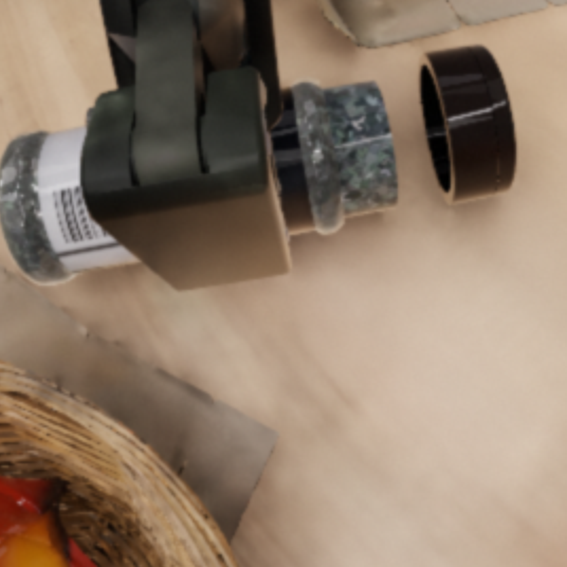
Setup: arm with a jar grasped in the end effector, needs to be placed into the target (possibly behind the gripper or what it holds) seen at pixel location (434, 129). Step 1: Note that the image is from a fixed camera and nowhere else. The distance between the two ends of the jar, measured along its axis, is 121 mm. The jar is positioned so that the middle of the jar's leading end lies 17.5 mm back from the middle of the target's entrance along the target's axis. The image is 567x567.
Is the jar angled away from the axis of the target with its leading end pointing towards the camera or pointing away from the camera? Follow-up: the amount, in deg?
Away, 5 deg
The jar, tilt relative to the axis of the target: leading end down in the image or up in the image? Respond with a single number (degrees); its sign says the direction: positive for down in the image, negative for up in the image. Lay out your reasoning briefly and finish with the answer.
Leading end at [382, 144]
50 mm back along its center line: [227, 171]
If it were straight, that would be at [230, 174]
The difference has a component of 3.4 px up in the image
At about 3.19 px/mm, that's 3.4 / 3.19 = 1.1 mm
Its tail end leans asin(1.1 / 50) = 1° that way, so its leading end points down in the image
Answer: 1
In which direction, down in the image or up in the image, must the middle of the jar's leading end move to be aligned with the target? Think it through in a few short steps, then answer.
Leading end at [382, 144], target at [434, 129]
Gap along the axis ≈ 17.5 mm
Pushed straight in, it lands at [435, 134]
Its miss has a component of 5.5 px down in the image
Scale that way ≈ 3.1 px/mm
Offset = 5.5 / 3.1 = 1.8 mm
Answer: Up
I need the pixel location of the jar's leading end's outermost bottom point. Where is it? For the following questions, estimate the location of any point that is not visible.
[393, 207]
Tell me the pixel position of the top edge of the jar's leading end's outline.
[372, 80]
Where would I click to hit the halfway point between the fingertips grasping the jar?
[242, 203]
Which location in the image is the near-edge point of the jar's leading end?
[392, 142]
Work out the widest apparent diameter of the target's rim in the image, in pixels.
131 px
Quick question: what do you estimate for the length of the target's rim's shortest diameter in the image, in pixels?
20 px
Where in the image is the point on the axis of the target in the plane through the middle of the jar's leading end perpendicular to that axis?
[381, 139]
